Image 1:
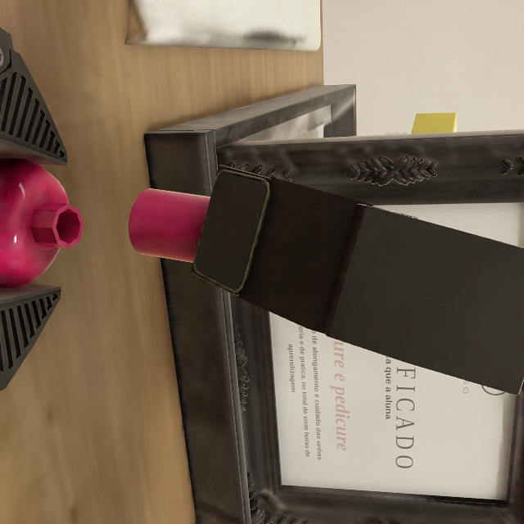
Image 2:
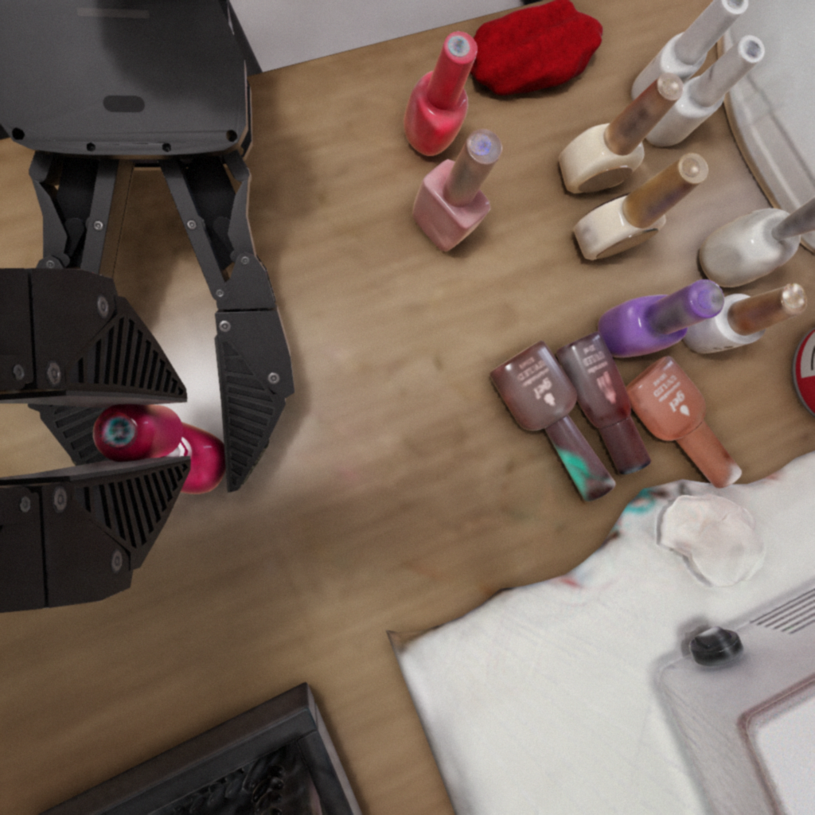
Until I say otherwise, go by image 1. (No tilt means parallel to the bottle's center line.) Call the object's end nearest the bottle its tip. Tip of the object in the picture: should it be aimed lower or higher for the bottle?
lower

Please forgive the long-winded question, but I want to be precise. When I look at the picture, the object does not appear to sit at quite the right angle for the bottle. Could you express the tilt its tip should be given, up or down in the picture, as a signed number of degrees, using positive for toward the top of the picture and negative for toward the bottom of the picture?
-5°

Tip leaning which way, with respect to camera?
Toward the camera.

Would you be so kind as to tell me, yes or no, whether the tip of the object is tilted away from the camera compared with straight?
No

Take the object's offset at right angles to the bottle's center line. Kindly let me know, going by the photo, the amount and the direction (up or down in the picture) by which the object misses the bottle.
Up, 3 mm

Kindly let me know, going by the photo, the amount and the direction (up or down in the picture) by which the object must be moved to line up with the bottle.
Down, 3 mm

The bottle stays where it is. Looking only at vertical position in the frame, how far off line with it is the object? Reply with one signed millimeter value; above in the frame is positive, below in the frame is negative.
+3 mm

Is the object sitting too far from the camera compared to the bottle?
No

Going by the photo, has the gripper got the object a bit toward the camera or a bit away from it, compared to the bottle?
A bit toward the camera, 6 mm.

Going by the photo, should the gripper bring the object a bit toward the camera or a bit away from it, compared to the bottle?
A bit away from the camera, 6 mm.
